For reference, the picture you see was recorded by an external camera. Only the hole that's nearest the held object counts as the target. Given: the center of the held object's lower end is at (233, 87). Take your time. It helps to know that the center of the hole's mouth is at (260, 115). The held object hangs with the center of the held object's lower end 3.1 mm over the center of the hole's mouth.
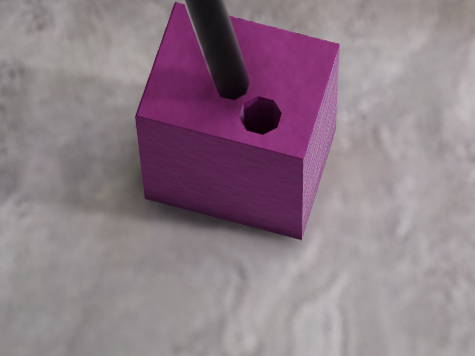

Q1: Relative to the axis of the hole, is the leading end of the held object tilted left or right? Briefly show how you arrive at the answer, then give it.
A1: Leading end at (233, 87)
30 mm back along its center line: (212, 25)
If it were straight, that would be at (231, 28)
The difference has a component of 19.0 px left
At about 4.48 px/mm, that's 19.0 / 4.48 = 4.2 mm
Its top leans asin(4.2 / 30) = 8° that way, so its leading end points right
So: right
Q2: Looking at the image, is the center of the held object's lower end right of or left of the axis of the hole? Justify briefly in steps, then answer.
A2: Leading end at (233, 87), hole at (260, 115)
Gap along the axis ≈ 3.1 mm
Pushed straight in, it lands at (233, 93)
Its miss has a component of 26.0 px left
Scale that way ≈ 4.26 px/mm
Offset = 26.0 / 4.26 = 6.1 mm
So: left
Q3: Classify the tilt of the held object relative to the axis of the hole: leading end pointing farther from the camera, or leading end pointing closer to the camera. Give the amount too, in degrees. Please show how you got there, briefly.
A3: If it were straight, the held object would be seen about 26° from end-on
It's seen about 29° from end-on
Its top leans 29 - 26 = 3° farther from the camera, so its leading end points closer to the camera
So: closer, 3°
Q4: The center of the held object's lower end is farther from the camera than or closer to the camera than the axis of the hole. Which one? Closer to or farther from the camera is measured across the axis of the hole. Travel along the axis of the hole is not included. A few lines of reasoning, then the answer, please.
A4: Leading end at (233, 87), hole at (260, 115)
Gap along the axis ≈ 3.1 mm
Pushed straight in, it lands at (233, 93)
Its miss has a component of 22.7 px farther from the camera
Scale that way ≈ 3.83 px/mm
Offset = 22.7 / 3.83 = 5.9 mm
So: farther
